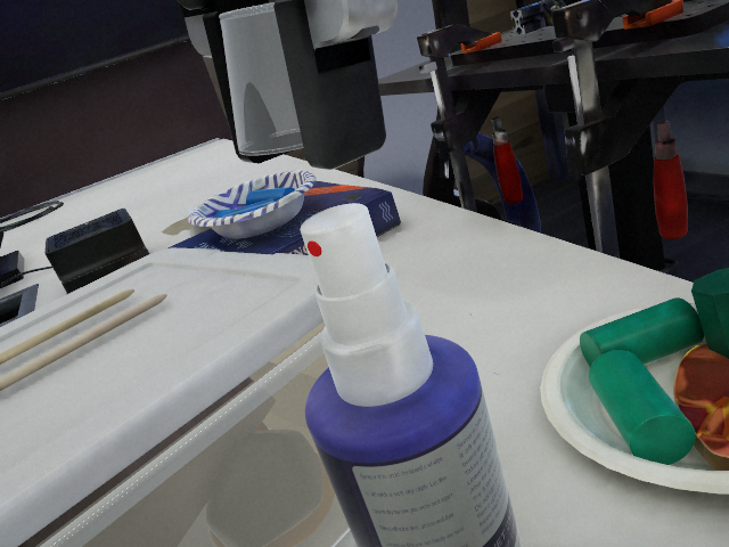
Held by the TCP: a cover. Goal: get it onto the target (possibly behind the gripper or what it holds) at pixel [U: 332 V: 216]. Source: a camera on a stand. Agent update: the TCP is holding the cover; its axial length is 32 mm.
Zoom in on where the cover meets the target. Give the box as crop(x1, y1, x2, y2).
crop(170, 0, 530, 360)
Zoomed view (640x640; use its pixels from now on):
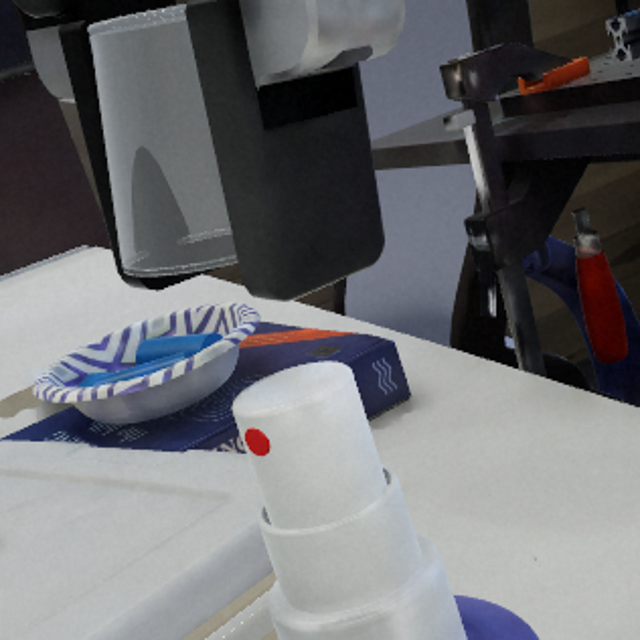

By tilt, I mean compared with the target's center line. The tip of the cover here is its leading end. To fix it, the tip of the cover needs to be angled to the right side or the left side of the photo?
It needs to be angled to the right side.

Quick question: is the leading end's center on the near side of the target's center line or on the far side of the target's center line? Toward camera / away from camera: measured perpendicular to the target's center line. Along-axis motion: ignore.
far side

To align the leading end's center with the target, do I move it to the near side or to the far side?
near side

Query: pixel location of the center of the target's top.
(290, 384)

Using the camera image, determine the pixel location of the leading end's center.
(212, 251)

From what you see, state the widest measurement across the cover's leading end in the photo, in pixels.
182

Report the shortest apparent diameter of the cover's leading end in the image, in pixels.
31

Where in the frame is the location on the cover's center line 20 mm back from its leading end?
(179, 105)

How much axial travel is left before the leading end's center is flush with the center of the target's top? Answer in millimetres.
18.7 mm

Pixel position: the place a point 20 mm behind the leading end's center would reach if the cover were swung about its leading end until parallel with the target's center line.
(163, 109)

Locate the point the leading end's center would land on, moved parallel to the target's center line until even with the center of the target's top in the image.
(254, 372)

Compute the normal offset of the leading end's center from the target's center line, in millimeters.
12.7
